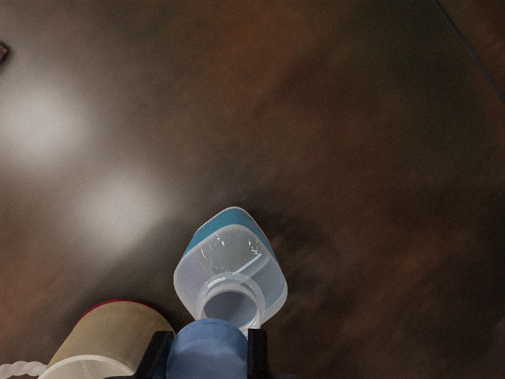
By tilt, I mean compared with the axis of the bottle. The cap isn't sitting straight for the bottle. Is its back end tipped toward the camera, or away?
Away

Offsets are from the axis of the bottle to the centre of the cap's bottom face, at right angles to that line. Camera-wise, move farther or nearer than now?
Nearer

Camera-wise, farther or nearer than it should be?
Farther

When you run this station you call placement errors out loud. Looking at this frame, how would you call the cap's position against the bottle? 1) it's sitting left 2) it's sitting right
1

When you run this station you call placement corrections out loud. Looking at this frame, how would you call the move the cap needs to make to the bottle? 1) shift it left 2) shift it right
2
